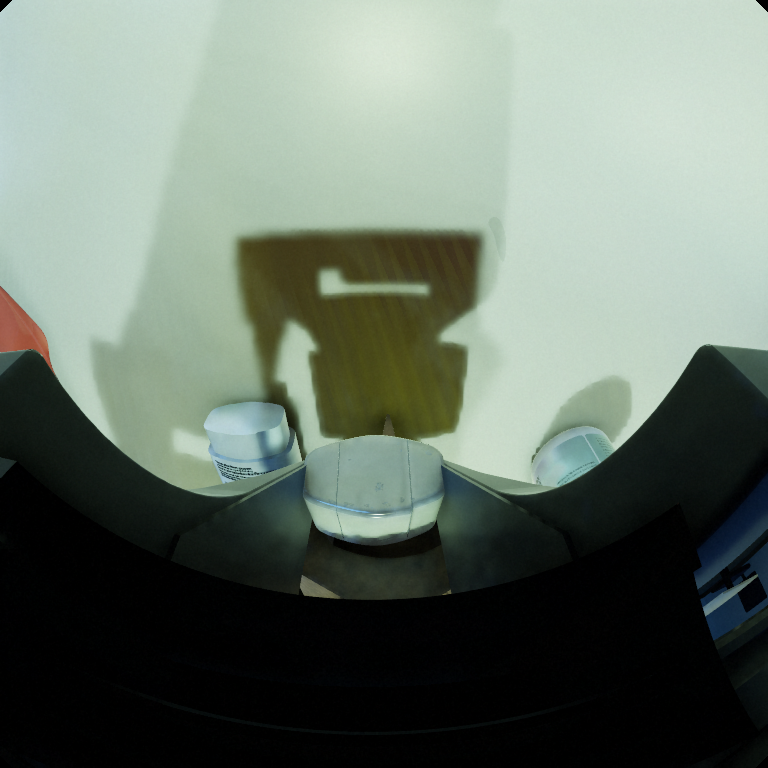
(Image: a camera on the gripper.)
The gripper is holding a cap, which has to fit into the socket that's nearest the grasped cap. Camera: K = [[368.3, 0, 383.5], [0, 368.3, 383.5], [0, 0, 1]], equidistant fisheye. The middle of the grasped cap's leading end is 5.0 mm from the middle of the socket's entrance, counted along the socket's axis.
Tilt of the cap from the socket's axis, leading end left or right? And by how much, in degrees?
Left, 1°

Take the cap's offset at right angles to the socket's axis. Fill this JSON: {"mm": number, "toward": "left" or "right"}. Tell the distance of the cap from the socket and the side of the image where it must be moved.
{"mm": 5, "toward": "right"}

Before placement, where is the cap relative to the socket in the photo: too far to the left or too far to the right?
It's too far to the left.

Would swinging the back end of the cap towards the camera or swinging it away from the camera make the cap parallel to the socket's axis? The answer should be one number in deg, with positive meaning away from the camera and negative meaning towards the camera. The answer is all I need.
13

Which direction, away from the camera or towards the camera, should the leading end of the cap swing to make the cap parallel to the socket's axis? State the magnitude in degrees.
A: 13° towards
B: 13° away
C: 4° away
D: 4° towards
A

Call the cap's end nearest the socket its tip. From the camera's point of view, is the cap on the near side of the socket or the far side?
The far side.

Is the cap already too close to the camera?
No

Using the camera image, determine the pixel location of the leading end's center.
(374, 507)

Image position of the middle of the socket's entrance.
(390, 521)

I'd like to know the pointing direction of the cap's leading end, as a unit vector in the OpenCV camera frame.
[0.00, 0.69, 0.73]

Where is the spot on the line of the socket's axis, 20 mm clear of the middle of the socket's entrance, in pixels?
(389, 488)

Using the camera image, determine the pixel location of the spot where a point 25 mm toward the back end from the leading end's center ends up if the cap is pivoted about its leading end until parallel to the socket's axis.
(371, 460)

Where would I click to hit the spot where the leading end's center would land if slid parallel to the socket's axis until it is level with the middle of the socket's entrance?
(375, 514)
